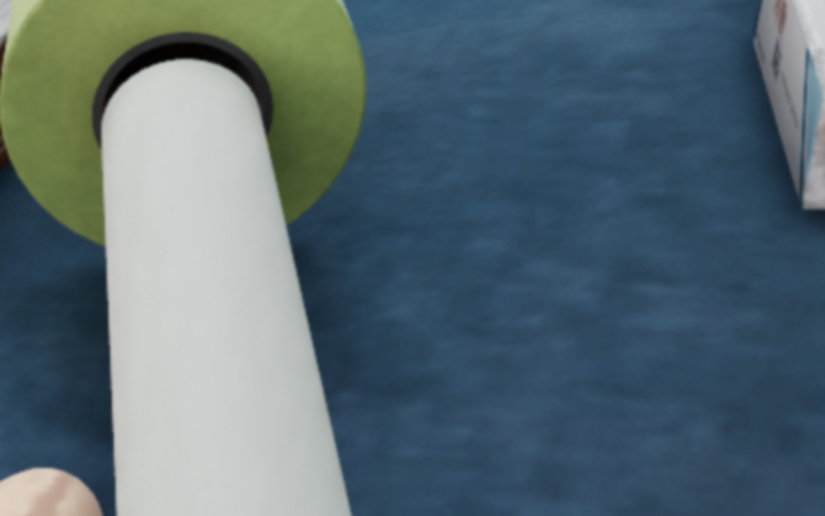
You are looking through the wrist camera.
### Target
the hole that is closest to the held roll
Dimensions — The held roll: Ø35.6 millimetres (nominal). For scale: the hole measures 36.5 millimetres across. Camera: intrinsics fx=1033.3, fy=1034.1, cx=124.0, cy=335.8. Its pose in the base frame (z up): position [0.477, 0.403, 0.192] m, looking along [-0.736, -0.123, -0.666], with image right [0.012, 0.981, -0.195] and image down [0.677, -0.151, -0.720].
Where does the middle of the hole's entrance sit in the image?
(182, 116)

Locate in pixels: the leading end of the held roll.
(181, 129)

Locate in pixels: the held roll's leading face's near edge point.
(174, 59)

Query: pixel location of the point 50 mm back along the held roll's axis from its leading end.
(201, 284)

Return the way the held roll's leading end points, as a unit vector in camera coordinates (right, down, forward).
[-0.04, -0.72, 0.69]

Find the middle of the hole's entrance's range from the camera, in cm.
24.1 cm

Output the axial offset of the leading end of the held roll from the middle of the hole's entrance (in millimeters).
6.1 mm

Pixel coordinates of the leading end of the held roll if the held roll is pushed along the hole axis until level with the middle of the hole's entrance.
(179, 115)

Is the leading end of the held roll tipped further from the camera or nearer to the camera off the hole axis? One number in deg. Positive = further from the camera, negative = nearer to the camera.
-4

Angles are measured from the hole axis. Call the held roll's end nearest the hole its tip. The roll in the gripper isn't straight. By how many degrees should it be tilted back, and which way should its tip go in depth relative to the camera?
4°, tip away from the camera

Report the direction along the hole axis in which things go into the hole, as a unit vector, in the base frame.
[-1.00, 0.00, 0.00]

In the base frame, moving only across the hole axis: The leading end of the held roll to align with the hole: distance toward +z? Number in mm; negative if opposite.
-0.5

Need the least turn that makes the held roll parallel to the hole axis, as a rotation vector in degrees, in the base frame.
[0, -4, -1]

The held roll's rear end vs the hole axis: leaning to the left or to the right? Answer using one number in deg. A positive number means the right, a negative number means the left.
+1

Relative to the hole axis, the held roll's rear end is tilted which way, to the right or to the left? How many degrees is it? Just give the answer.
right, 1°
